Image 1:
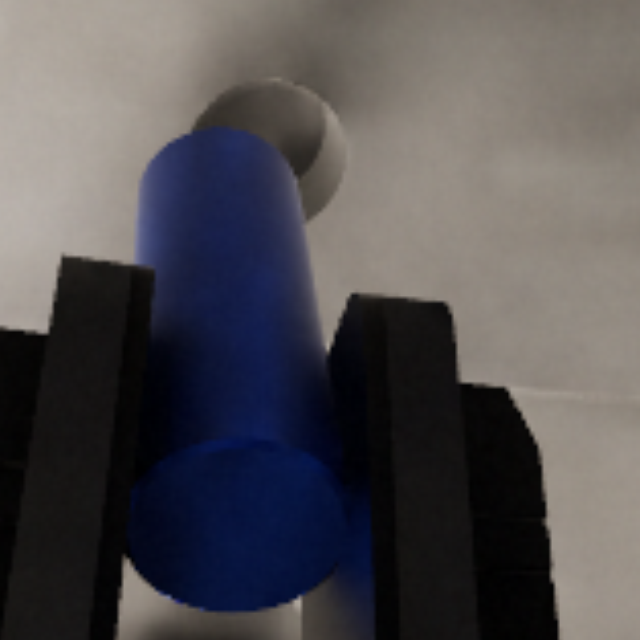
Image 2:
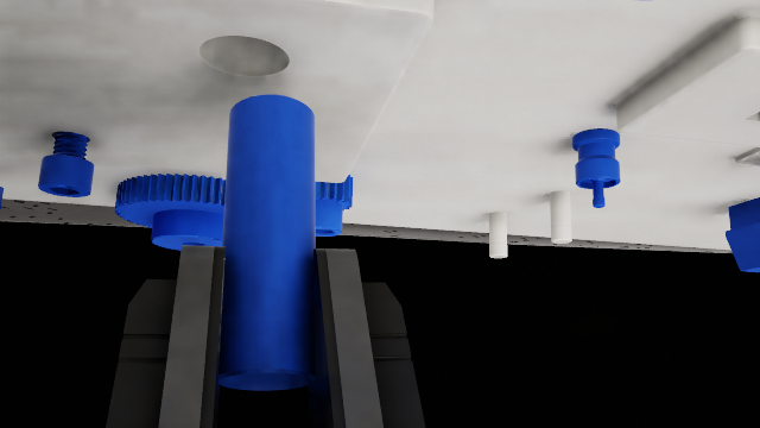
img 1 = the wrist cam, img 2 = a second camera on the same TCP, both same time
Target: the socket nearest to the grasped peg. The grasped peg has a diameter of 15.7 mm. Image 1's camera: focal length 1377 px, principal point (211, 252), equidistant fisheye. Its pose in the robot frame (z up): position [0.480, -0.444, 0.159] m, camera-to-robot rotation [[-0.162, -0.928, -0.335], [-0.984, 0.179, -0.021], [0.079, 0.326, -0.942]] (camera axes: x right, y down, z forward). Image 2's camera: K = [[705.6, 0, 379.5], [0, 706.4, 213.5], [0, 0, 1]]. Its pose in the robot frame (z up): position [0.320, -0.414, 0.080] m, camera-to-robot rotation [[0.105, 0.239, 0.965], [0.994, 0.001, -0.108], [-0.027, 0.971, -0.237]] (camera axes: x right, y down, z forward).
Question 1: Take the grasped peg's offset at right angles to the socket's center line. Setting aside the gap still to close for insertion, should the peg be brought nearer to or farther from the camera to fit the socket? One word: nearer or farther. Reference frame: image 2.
farther
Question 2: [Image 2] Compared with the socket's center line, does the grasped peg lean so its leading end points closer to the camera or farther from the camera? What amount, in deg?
10.8 degrees farther
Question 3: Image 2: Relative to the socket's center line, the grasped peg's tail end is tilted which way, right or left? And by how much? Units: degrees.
1.8 degrees right
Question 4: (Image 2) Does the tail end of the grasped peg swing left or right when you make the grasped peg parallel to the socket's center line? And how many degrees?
1.8 degrees left
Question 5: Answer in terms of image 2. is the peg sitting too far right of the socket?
yes
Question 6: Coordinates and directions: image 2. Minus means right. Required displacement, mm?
6.0 mm
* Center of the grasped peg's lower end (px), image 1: (218, 199)
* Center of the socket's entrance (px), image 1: (267, 157)
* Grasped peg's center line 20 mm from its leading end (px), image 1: (224, 307)
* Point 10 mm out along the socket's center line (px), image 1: (278, 184)
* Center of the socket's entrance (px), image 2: (244, 57)
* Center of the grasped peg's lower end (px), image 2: (272, 116)
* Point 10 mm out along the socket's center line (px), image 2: (240, 106)
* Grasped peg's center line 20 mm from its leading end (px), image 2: (270, 214)
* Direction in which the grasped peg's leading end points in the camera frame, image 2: [-0.04, -0.91, 0.41]
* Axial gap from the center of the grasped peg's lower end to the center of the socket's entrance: 0.0119 m
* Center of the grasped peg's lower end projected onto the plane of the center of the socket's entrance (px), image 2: (276, 57)
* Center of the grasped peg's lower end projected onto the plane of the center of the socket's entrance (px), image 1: (208, 166)
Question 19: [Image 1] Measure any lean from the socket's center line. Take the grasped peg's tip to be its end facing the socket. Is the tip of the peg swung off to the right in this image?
Yes.
